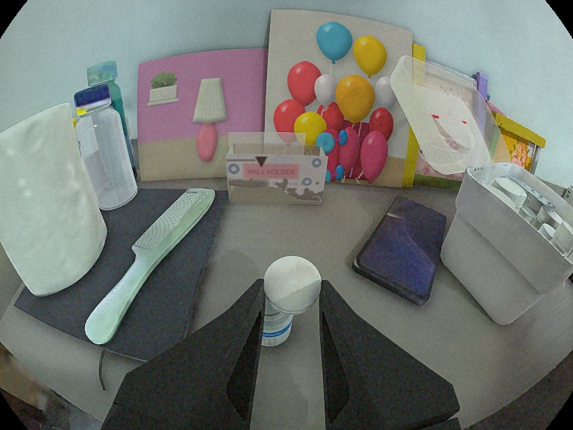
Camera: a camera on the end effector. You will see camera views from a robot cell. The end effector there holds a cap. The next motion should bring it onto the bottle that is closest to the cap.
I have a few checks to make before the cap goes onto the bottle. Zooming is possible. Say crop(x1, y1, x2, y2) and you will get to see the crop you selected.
crop(240, 230, 380, 370)
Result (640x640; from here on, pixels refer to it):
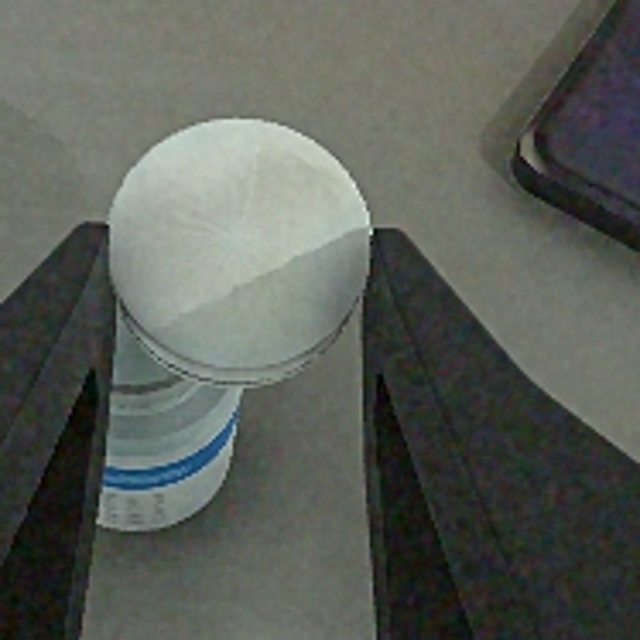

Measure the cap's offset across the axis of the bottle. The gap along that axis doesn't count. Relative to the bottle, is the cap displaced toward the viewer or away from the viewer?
Toward the viewer

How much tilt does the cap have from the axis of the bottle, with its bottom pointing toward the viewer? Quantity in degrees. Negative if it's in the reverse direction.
-21

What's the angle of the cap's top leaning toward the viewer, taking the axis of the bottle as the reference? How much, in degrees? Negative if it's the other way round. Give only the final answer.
+21
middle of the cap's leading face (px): (235, 266)
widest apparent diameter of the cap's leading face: 249 px
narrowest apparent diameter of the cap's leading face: 236 px
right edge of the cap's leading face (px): (360, 268)
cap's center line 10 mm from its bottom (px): (238, 244)
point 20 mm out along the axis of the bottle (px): (129, 223)
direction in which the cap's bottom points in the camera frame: [-0.01, 0.52, 0.85]
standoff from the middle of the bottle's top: 15 mm
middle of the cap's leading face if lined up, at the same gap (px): (130, 250)
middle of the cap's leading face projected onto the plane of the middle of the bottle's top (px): (228, 333)
